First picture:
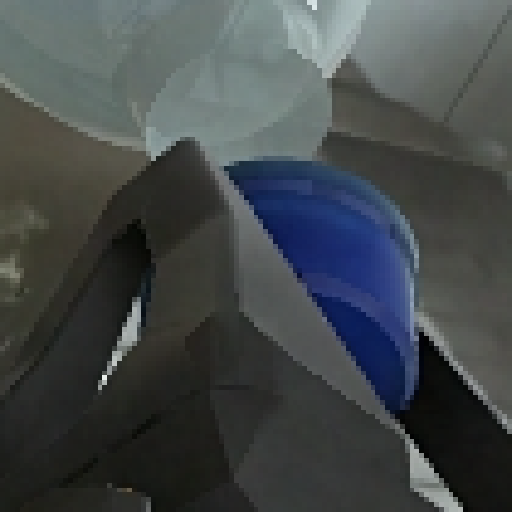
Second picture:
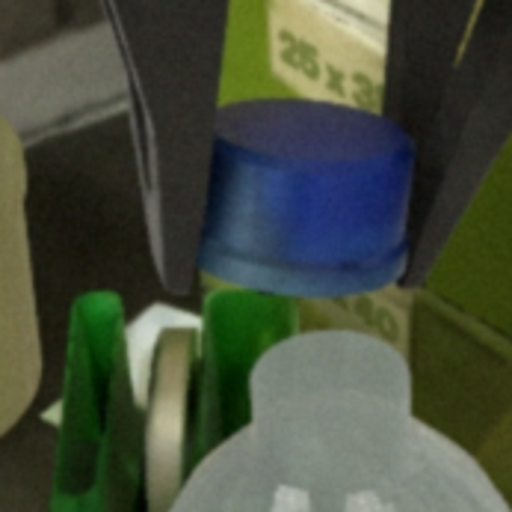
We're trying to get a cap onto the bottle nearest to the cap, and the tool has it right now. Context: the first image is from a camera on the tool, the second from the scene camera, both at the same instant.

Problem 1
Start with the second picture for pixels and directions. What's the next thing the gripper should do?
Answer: Swing the cap's tail end 9 degrees to the left and 13 degrees toward the viewer, pivoting on its leading end. Shift the cap 4.8 mm to the right and 3.5 mm toward the viewer. Then slide it straight on.
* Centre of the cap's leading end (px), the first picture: (278, 267)
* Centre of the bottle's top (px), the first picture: (239, 122)
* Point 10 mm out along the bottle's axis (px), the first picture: (257, 168)
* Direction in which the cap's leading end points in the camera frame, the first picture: [0.04, -0.65, 0.76]
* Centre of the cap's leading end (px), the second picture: (292, 251)
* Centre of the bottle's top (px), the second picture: (329, 378)
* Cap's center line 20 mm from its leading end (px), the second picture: (306, 128)
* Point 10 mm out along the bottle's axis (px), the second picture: (327, 329)
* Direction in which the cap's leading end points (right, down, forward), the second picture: [-0.06, 0.90, 0.44]
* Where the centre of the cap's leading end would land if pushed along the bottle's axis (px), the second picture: (299, 366)
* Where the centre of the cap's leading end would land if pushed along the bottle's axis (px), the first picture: (237, 157)

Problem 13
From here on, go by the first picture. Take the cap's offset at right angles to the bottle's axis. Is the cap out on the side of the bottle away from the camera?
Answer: Yes
